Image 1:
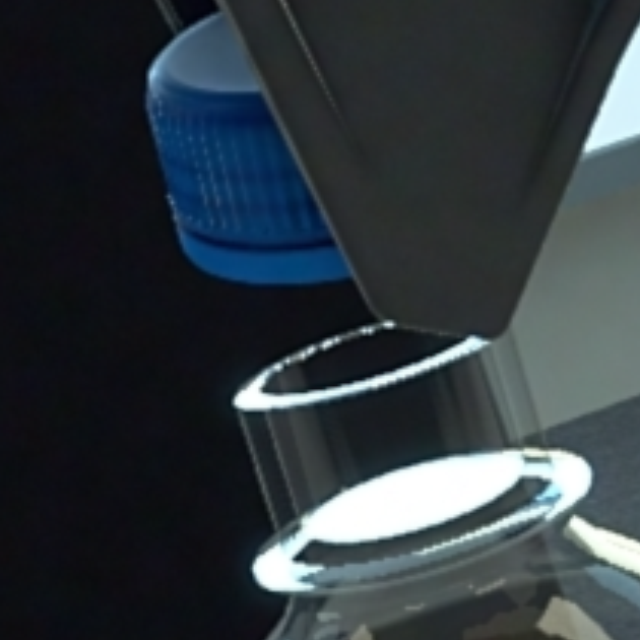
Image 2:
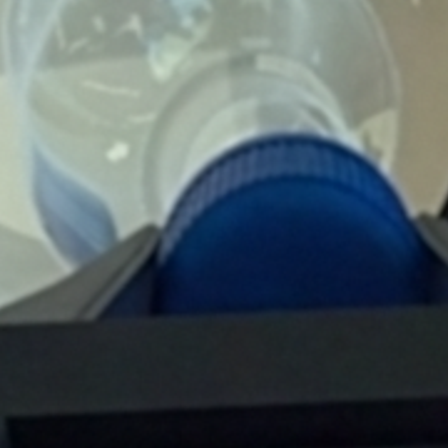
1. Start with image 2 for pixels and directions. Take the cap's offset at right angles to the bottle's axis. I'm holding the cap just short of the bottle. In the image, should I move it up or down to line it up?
up
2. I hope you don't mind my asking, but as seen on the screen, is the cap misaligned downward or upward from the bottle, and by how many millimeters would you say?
Downward, 2 mm
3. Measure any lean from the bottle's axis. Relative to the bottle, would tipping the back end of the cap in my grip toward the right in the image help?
Yes
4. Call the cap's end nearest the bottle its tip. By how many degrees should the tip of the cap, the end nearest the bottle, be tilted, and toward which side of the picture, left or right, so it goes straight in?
14° to the left
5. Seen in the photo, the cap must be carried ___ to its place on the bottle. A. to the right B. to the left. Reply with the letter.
A
